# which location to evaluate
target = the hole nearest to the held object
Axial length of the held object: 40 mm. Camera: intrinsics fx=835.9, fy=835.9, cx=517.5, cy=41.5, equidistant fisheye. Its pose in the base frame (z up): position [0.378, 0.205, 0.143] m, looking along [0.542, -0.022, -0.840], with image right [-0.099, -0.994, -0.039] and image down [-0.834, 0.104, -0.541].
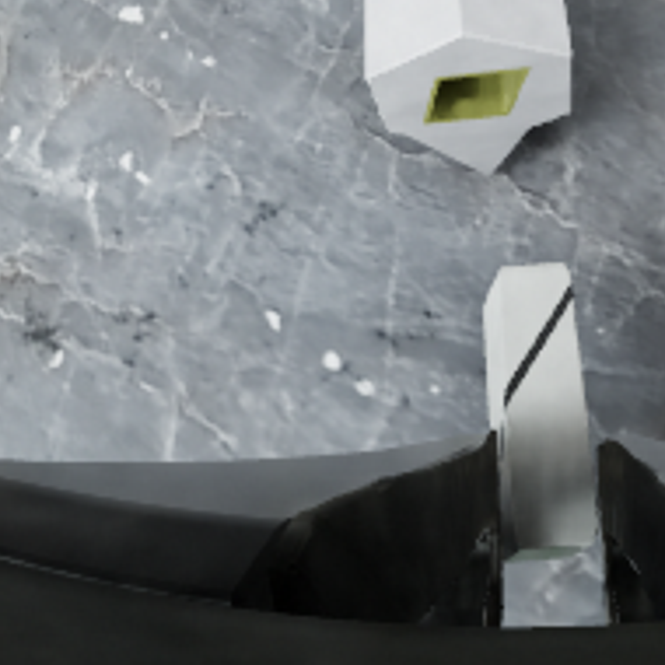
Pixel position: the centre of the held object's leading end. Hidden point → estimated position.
[524, 279]
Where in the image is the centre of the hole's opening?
[473, 97]
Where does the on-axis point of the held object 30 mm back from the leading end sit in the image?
[541, 480]
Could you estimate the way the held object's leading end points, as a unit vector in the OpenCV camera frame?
[-0.07, -0.69, 0.72]
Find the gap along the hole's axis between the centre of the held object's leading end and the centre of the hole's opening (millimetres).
28.3 mm
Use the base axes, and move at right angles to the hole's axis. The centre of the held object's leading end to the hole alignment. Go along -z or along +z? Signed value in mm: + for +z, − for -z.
+4.2
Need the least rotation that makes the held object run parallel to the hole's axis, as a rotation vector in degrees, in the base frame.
[0, -13, 1]
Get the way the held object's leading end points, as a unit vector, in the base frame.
[0.97, -0.02, -0.22]
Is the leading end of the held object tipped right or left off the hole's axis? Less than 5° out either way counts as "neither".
neither
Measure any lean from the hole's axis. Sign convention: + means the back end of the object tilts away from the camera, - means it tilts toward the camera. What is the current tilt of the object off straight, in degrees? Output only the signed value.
-13
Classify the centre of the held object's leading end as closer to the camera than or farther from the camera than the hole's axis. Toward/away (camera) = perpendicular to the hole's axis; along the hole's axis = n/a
Farther
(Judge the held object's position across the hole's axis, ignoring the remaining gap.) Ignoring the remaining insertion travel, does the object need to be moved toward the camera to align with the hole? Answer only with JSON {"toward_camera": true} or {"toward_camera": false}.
{"toward_camera": true}
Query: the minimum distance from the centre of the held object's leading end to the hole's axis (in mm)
6.3 mm
